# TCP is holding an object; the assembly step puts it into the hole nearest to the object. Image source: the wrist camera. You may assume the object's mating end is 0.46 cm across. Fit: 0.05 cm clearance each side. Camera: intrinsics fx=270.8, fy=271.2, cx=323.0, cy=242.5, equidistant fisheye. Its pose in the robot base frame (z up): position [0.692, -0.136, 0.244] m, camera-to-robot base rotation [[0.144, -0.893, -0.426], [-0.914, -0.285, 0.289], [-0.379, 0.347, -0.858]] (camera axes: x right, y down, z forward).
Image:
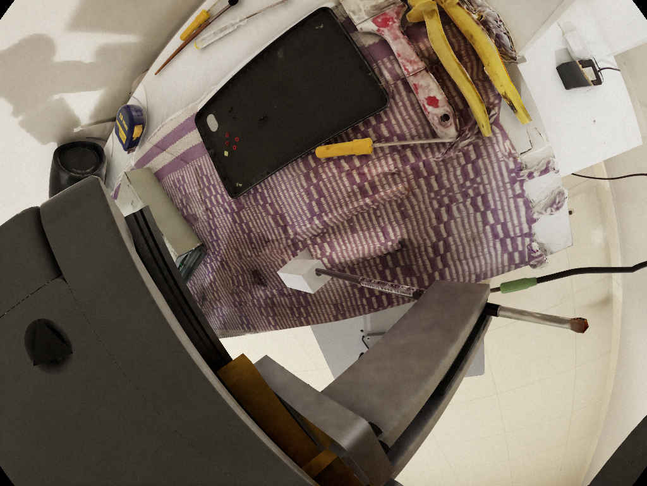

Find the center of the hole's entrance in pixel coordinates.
(319, 272)
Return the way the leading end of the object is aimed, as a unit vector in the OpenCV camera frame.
[-0.53, -0.04, 0.85]
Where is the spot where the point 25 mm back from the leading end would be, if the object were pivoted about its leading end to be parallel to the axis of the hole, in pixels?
(333, 271)
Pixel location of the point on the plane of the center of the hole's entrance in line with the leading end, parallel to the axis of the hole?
(309, 269)
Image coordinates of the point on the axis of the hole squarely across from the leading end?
(325, 273)
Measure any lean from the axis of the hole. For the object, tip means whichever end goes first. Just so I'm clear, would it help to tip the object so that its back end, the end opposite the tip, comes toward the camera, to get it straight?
Yes
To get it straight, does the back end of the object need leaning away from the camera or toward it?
Toward the camera
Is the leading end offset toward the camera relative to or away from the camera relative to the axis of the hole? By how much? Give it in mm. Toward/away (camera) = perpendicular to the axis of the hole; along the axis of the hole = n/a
8.2 mm toward
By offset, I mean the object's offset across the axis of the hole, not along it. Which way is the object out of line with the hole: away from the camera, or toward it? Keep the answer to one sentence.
It is out of line toward the camera.
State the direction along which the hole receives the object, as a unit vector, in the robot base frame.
[-0.49, 0.68, -0.55]
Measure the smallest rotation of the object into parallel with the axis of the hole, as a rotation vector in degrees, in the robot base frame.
[-2, 3, 5]
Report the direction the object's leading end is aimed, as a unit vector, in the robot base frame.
[-0.40, 0.74, -0.54]
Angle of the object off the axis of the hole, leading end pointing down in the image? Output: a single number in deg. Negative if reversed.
-4.9
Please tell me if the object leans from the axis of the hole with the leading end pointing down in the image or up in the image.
up
